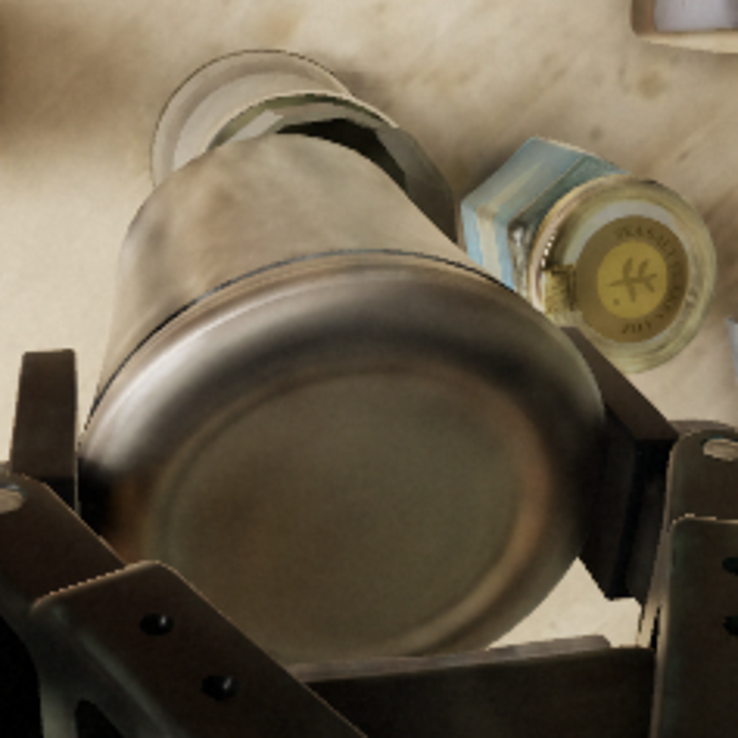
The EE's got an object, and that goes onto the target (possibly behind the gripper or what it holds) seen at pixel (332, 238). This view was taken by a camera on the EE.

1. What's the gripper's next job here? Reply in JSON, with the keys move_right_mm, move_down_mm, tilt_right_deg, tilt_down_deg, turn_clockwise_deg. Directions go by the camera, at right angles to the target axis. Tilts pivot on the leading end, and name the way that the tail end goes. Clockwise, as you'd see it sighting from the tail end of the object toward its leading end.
{"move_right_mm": 10.8, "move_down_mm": -4.7, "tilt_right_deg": -5, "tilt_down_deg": -18, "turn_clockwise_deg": 0}
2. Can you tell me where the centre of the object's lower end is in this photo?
(271, 277)
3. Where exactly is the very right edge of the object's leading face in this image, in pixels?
(421, 272)
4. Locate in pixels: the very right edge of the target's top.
(460, 240)
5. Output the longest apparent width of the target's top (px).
258 px
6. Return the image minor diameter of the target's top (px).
251 px
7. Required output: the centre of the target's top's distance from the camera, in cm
20.3 cm
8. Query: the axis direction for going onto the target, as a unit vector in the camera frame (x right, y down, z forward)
[0.06, -0.19, 0.98]
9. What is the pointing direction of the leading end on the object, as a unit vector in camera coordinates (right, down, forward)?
[-0.04, -0.49, 0.87]
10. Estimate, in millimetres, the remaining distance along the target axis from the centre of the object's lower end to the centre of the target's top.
Unclear from nearly end-on: about 1 to 23 mm. A look from the side would settle it.
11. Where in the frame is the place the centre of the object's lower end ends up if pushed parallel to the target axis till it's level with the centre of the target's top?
(266, 266)
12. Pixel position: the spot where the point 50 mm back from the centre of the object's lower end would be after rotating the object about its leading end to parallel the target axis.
(303, 348)
